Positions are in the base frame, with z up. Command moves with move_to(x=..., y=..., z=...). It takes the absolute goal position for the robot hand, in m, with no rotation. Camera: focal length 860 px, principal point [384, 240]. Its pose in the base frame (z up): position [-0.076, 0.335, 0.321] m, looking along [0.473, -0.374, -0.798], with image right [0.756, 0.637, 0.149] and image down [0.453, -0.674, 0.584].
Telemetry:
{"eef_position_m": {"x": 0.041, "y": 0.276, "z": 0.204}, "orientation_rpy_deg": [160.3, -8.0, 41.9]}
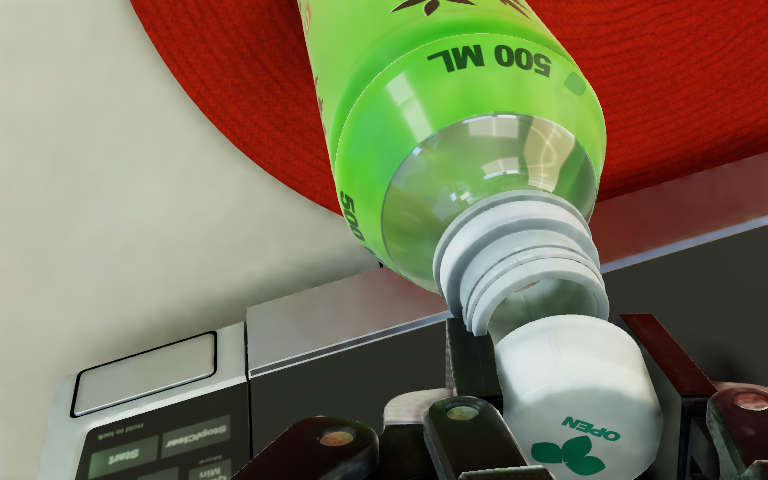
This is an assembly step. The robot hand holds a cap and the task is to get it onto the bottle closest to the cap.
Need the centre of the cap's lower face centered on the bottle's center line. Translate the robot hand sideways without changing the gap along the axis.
move_to(x=0.034, y=0.280, z=0.204)
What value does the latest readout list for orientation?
[160.3, -8.0, 41.9]
